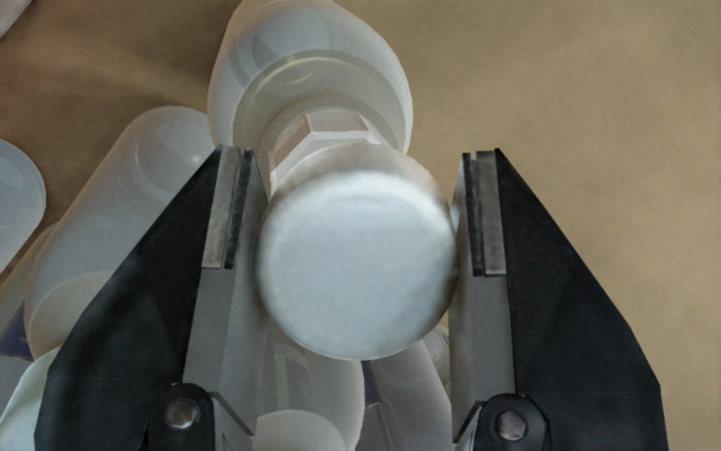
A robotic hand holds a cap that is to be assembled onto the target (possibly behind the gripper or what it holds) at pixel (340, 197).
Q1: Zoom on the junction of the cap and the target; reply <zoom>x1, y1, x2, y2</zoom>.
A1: <zoom>200, 50, 540, 390</zoom>
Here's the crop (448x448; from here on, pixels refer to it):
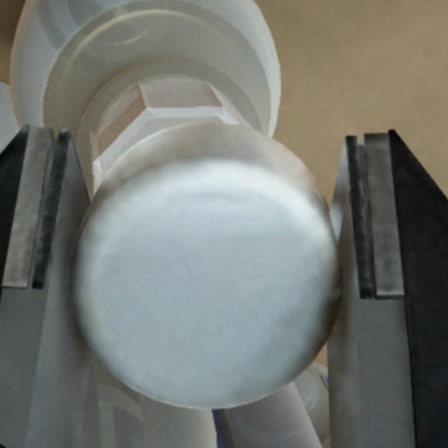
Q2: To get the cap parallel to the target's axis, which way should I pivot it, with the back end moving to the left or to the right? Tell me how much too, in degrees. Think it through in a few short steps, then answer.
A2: Leading end at (209, 239)
10 mm back along its center line: (206, 269)
If it were straight, that would be at (222, 272)
The difference has a component of 13.5 px to the left
At about 8.22 px/mm, that's 13.5 / 8.22 = 1.6 mm
Its back end leans asin(1.6 / 10) = 9° that way, so its leading end points to the right
So: 9° right
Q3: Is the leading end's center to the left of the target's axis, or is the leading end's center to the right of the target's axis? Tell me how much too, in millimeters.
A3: 1.1 mm right
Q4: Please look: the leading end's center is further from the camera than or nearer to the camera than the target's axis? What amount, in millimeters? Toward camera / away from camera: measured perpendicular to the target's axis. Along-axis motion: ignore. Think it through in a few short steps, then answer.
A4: Leading end at (209, 239), target at (184, 194)
Gap along the axis ≈ 8.9 mm
Pushed straight on, it lands at (200, 214)
Its miss has a component of 23.6 px further from the camera
Scale that way ≈ 6.5 px/mm
Offset = 23.6 / 6.5 = 3.6 mm
So: 3.6 mm further
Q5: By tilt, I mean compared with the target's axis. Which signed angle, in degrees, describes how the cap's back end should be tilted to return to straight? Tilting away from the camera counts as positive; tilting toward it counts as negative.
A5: +7°
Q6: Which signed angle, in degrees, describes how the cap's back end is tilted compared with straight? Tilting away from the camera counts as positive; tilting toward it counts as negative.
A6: -7°
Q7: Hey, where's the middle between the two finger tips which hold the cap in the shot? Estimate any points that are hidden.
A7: (210, 203)
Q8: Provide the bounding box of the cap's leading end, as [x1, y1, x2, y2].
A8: [89, 120, 331, 346]
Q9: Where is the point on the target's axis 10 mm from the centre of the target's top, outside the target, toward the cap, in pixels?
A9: (194, 222)
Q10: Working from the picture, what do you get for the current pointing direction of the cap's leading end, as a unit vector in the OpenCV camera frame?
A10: [0.03, -0.35, 0.94]
